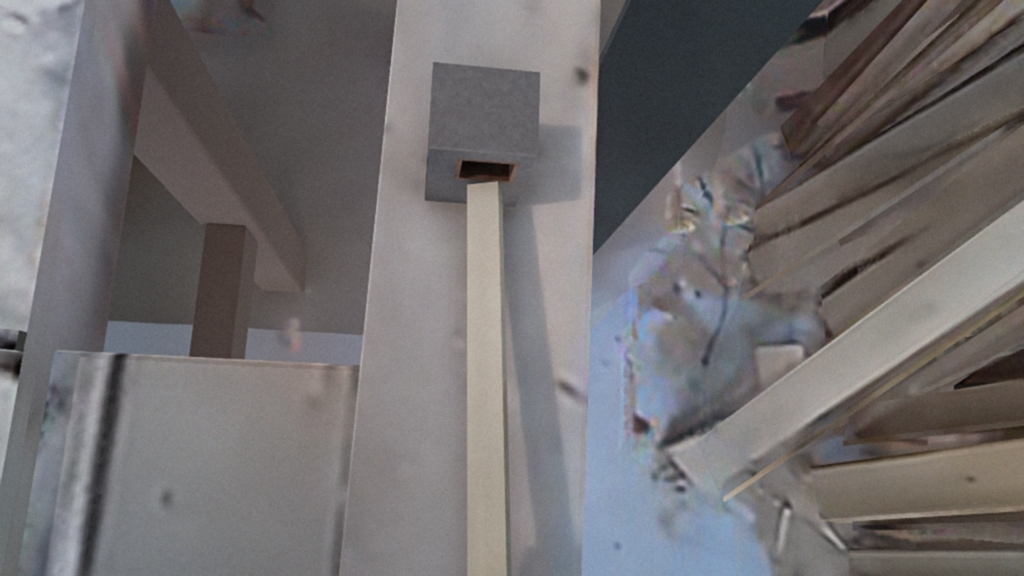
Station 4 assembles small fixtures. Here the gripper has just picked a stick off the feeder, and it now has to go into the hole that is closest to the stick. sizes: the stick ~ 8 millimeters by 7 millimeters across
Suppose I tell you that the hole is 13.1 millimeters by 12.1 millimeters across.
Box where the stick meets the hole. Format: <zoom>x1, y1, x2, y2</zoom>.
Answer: <zoom>390, 130, 600, 340</zoom>
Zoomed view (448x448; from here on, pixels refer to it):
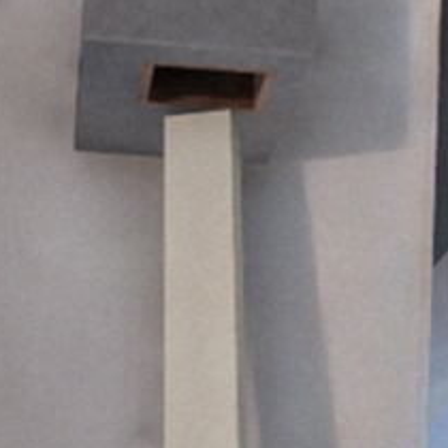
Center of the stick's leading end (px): (202, 129)
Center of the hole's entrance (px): (205, 88)
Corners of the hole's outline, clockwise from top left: (153, 64), (266, 73), (253, 109), (147, 101)
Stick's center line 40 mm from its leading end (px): (206, 432)
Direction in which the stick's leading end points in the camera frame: [-0.03, -0.90, 0.44]
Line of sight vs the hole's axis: 69°
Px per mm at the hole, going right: 8.4
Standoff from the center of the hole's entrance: 3.3 mm
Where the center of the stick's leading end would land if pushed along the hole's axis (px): (203, 103)
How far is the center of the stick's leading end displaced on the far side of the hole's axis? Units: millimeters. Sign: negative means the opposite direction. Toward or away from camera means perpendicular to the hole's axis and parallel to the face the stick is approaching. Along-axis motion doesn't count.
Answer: 5.1
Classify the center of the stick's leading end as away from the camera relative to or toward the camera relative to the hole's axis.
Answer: Away
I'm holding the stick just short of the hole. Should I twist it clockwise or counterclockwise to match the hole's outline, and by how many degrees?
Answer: Clockwise, 16 degrees.
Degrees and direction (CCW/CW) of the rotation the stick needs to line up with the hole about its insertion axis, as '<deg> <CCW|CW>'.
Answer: 16 CW
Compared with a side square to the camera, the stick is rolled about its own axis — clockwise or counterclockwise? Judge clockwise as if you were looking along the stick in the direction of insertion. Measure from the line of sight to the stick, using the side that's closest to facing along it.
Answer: Counterclockwise
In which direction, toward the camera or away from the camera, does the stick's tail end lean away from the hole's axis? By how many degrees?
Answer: Toward, 14°
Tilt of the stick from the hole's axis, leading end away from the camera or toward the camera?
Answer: Away
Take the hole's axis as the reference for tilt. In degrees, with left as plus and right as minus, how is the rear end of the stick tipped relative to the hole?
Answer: -3°
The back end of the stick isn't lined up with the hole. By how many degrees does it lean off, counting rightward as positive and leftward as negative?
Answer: +3°
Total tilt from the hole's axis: 14°
